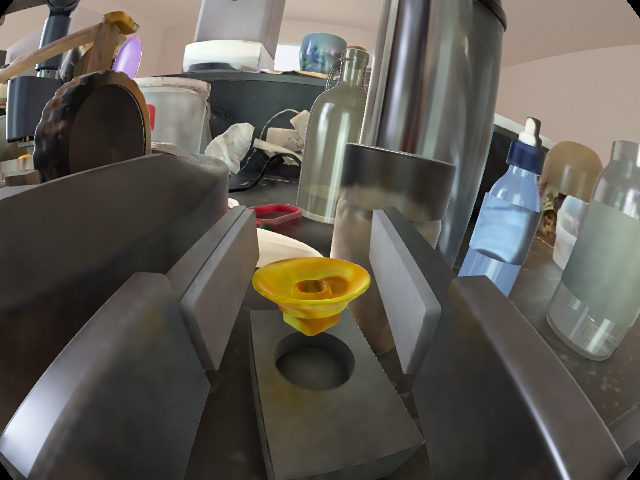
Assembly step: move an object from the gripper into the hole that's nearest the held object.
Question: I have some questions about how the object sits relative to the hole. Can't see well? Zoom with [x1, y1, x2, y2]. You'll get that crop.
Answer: [230, 250, 410, 430]
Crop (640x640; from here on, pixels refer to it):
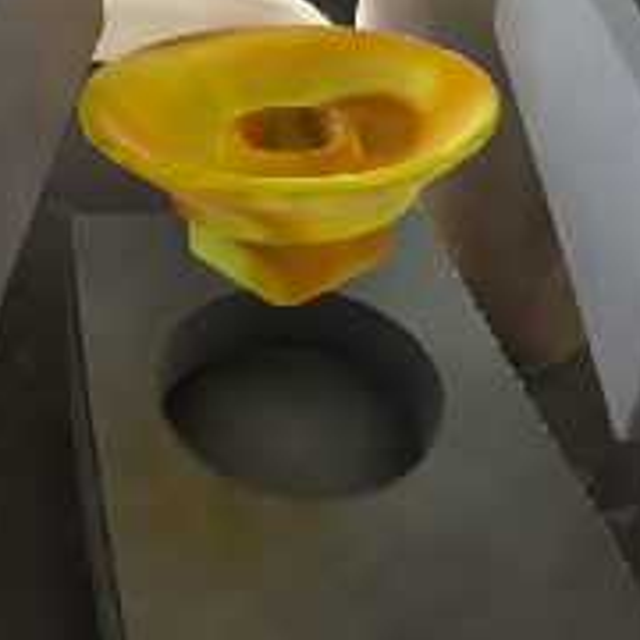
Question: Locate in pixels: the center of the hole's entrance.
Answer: (301, 382)
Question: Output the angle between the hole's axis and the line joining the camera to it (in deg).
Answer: 43
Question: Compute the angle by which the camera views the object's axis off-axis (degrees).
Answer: 58
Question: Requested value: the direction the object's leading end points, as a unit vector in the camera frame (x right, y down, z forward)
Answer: [-0.01, 0.97, 0.25]
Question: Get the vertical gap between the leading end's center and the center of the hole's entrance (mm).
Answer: 14
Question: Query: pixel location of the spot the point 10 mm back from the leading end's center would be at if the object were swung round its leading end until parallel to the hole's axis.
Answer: (304, 168)
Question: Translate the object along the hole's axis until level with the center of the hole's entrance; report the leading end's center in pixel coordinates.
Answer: (273, 353)
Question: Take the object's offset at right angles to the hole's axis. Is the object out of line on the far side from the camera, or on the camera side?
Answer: On the far side from the camera, 3 mm.
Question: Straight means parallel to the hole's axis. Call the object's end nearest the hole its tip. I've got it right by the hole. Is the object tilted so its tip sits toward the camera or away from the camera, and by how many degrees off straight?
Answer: Tip toward the camera, 7°
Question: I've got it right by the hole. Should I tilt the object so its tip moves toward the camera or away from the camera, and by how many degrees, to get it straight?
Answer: Tip away from the camera, 7°
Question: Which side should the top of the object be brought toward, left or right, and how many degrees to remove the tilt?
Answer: Right, 9°
